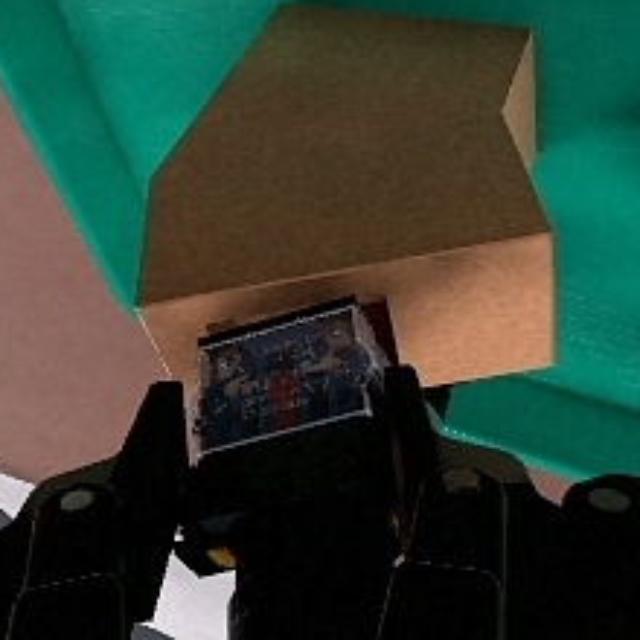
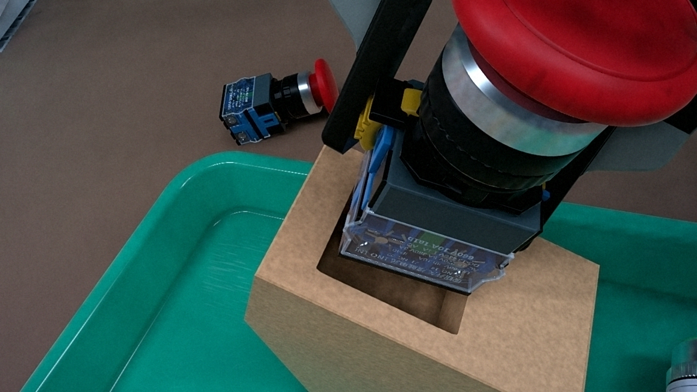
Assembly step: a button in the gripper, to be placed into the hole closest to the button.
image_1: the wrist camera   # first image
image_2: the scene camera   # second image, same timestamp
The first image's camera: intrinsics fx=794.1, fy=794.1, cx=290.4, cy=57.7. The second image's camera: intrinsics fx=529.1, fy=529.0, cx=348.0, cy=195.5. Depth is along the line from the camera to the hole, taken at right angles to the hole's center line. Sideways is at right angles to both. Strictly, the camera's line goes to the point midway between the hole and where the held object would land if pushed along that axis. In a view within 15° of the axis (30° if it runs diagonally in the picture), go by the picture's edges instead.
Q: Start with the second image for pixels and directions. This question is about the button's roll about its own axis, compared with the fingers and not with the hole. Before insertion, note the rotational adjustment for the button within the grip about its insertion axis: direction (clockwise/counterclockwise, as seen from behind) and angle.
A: Clockwise, 16°

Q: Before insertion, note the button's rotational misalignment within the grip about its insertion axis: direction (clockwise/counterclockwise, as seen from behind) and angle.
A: Counterclockwise, 16°

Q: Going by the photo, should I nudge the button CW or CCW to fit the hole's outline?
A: Nudge it 9° CW.

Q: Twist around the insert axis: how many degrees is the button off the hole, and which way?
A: 9°, counterclockwise

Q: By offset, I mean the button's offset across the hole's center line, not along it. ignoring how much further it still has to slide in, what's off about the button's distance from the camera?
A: it's too far

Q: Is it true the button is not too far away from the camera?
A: No

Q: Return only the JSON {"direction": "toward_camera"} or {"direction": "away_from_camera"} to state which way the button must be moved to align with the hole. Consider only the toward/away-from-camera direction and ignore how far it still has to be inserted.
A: {"direction": "toward_camera"}
